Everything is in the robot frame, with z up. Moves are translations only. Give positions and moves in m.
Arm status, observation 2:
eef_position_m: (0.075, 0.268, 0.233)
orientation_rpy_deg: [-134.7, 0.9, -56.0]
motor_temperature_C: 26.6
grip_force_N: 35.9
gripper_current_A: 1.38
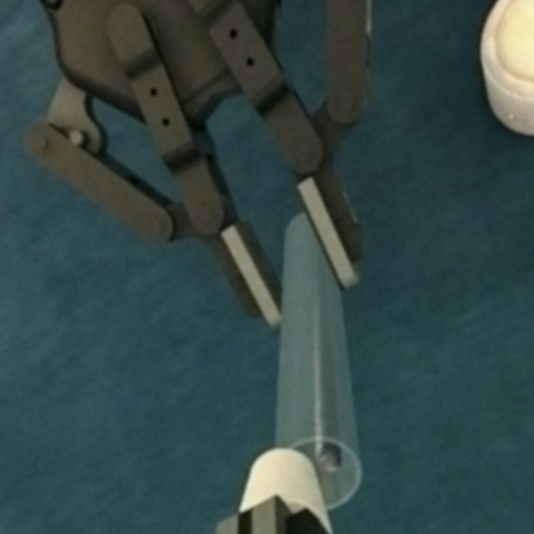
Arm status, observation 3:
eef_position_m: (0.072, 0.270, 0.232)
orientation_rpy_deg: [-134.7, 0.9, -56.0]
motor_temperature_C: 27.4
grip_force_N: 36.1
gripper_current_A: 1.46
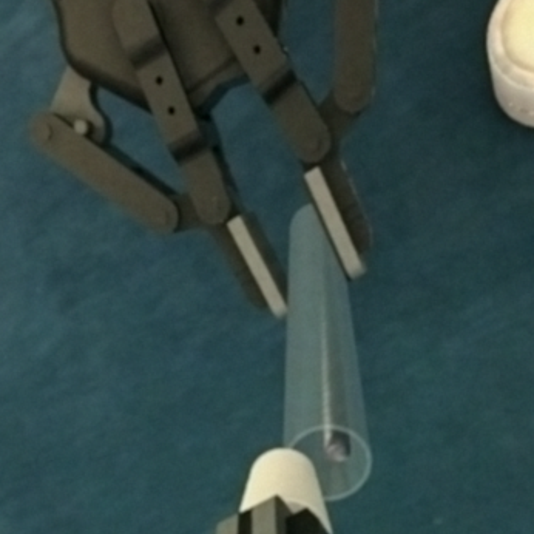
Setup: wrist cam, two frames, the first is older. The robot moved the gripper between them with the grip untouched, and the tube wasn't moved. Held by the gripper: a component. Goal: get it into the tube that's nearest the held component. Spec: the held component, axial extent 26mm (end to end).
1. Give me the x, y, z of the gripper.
(0.072, 0.270, 0.232)
